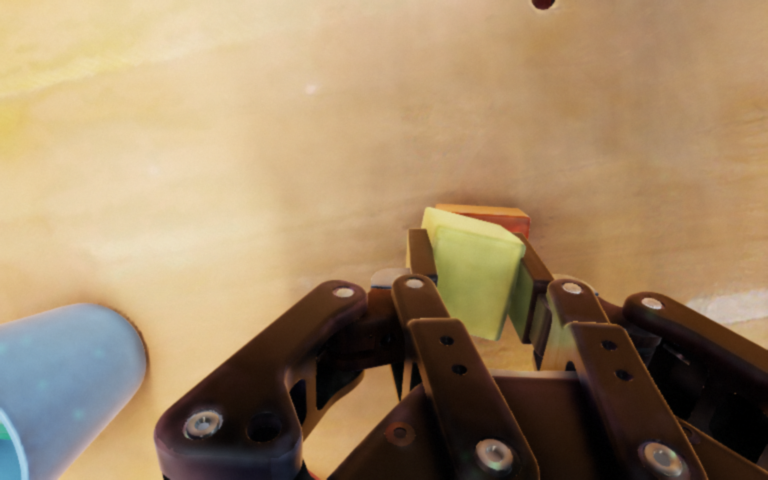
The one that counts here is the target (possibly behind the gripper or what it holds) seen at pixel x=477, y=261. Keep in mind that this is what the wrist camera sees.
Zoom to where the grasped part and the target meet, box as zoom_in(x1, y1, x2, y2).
zoom_in(330, 120, 600, 390)
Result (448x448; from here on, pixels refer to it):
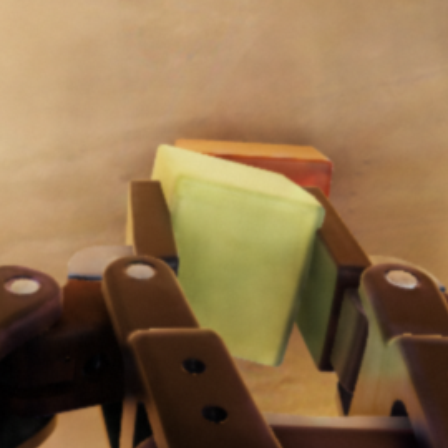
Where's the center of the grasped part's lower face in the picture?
[205, 227]
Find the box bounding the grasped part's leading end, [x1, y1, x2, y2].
[127, 142, 287, 308]
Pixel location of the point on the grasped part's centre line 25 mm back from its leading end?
[213, 263]
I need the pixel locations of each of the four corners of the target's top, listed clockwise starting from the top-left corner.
[170, 150], [335, 160], [318, 315], [160, 303]
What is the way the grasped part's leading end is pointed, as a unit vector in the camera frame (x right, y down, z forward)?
[0.08, -0.25, 0.97]
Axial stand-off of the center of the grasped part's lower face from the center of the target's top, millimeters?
Unclear from nearly end-on: roughly 0 to 12 mm. A side view would help.
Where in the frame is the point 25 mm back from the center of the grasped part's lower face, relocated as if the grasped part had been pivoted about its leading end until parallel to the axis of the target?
[210, 255]
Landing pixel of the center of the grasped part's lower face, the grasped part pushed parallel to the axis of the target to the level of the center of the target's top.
[204, 222]
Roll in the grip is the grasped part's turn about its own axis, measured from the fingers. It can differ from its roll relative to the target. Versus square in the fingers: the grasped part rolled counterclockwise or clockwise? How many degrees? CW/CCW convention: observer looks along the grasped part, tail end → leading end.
Clockwise, 8°
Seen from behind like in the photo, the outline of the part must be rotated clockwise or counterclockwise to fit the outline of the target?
counterclockwise
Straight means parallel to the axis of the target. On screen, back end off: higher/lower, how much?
Lower, 4°
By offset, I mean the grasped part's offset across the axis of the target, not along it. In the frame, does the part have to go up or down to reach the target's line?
It has to go down in the frame.
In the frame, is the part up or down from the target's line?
It's up from the line in the frame.
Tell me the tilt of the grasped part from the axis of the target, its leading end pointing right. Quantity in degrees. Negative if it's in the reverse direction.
-1
